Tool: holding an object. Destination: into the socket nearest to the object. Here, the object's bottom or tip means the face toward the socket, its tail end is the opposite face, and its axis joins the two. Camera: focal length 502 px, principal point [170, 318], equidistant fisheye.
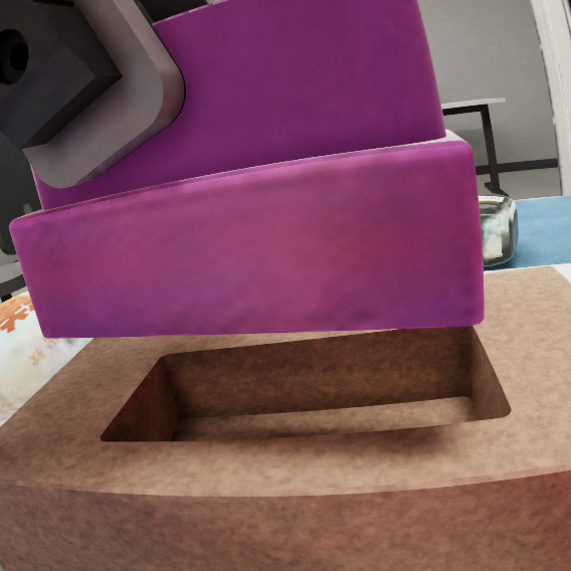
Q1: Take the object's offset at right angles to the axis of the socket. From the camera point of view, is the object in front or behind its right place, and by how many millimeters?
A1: In front, 2.6 mm
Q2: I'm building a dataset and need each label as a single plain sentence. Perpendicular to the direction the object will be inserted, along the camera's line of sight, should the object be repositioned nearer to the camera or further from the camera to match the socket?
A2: It should be repositioned further from the camera.
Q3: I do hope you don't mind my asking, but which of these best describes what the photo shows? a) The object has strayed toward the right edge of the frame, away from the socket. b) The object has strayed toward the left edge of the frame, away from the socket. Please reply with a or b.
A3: b
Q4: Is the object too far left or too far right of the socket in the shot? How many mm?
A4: Left, 3.9 mm
